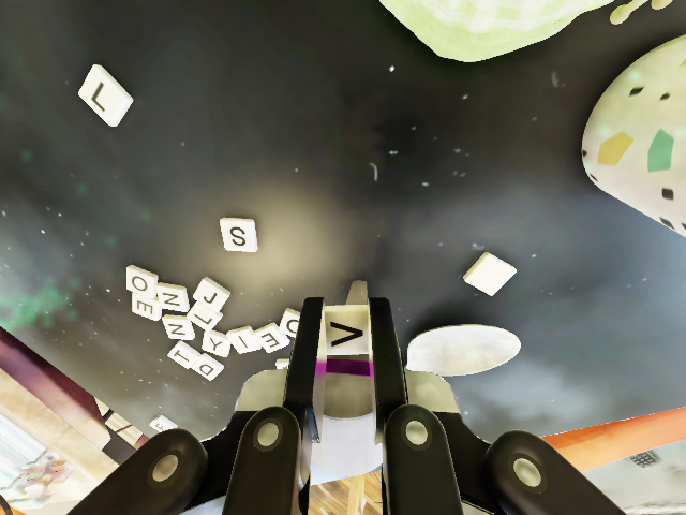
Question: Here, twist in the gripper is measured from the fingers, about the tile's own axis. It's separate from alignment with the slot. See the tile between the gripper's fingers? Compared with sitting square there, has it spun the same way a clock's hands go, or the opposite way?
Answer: It has spun the opposite way to a clock's hands, by 3°.
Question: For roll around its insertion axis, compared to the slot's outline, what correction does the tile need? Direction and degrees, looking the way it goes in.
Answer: Clockwise 9°
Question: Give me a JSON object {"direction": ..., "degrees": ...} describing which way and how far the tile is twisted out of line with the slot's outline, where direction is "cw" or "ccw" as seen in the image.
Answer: {"direction": "ccw", "degrees": 9}
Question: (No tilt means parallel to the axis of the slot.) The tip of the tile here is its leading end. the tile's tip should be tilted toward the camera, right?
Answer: no
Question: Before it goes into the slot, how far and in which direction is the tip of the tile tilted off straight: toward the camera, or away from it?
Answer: 7° toward the camera
